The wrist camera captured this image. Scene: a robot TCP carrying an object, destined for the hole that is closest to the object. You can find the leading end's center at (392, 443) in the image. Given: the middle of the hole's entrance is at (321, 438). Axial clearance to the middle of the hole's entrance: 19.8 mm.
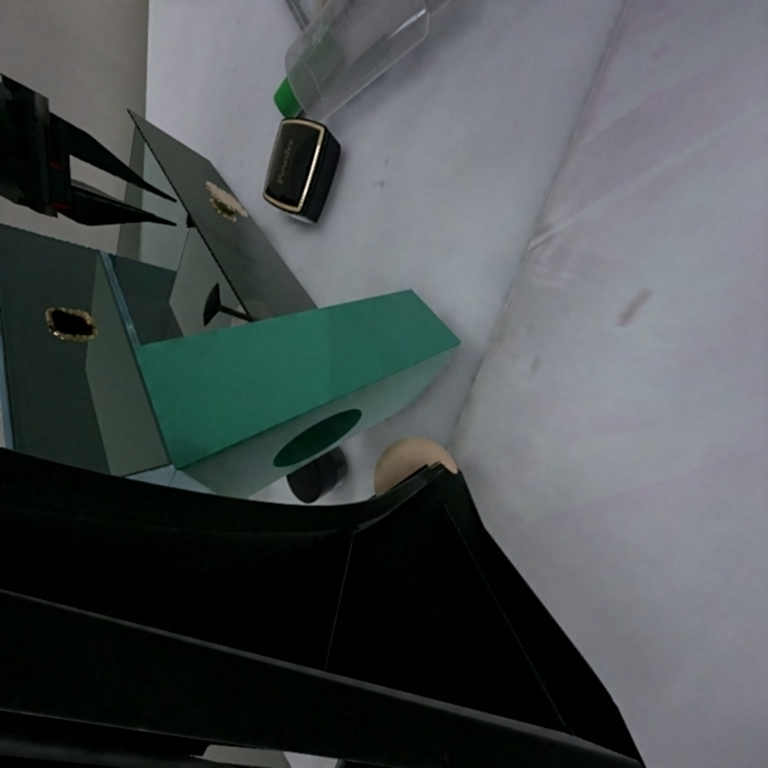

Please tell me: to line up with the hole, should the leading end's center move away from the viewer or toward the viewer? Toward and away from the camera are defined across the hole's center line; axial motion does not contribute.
toward
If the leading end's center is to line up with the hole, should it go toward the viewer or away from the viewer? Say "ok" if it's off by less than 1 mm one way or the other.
toward
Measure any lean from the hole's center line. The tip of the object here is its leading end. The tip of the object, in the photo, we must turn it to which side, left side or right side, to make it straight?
left
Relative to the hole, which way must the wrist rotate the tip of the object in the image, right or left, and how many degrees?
Left, 2 degrees
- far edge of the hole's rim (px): (331, 445)
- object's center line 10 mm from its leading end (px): (403, 461)
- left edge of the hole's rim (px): (277, 467)
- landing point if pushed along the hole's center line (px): (370, 412)
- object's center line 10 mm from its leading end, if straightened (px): (404, 461)
